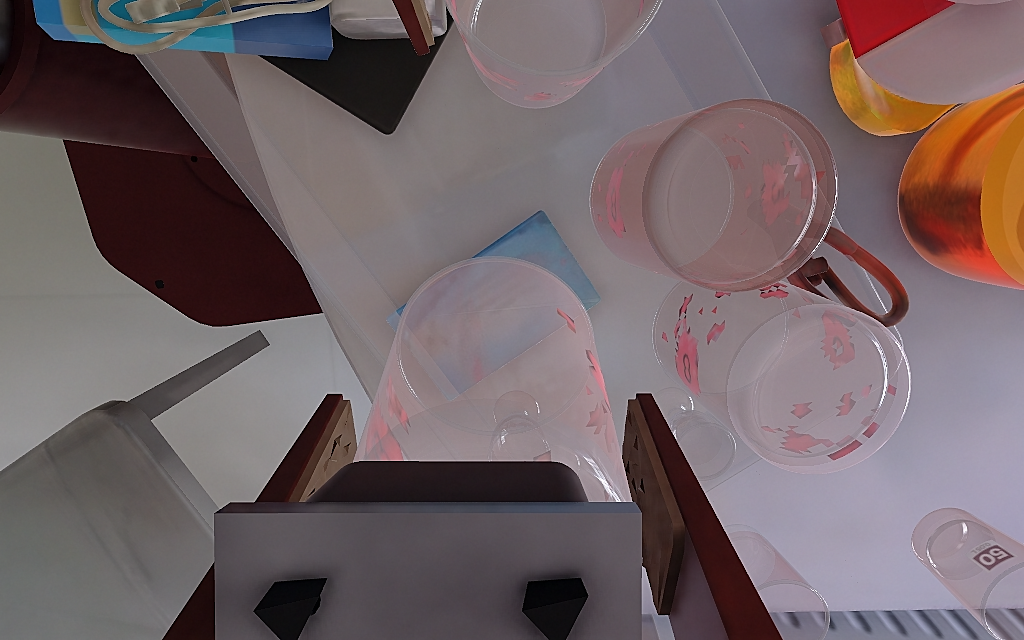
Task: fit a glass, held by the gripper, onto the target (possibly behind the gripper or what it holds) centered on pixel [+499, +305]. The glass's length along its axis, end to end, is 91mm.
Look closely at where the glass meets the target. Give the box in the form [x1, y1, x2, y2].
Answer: [280, 130, 640, 490]
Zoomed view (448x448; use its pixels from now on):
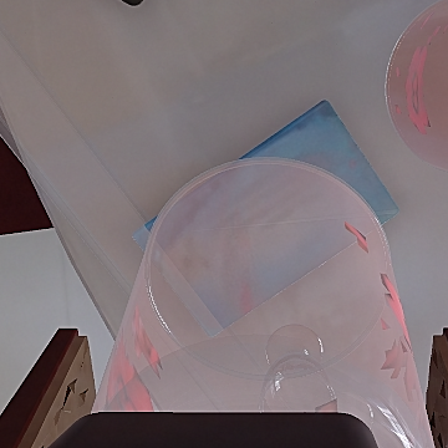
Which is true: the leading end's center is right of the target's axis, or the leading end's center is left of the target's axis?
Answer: Left
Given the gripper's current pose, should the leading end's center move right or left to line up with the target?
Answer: Right
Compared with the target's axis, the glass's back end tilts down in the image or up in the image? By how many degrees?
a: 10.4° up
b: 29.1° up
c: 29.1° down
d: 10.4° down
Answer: d
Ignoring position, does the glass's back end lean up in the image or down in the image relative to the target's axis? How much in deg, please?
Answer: Down, 10.4°
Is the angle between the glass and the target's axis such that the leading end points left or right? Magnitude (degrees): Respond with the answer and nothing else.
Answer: Right, 0.3°
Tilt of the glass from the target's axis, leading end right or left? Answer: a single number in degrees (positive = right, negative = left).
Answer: 0.3
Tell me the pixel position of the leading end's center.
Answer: (267, 275)
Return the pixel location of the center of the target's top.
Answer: (273, 218)
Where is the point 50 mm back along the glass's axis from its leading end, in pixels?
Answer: (263, 383)
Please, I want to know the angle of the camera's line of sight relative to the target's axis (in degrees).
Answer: 11.2°
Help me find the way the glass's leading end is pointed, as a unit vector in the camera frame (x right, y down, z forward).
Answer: [-0.01, -0.39, 0.92]
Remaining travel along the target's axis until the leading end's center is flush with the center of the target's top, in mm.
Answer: Unclear when looking along the axis: about 68 to 95 mm. A look from the side would help.
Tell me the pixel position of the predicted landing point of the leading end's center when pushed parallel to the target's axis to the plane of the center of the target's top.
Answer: (270, 219)
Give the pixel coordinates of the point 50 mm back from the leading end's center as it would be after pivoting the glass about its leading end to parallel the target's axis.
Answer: (264, 343)
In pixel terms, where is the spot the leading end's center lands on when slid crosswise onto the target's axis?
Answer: (271, 274)
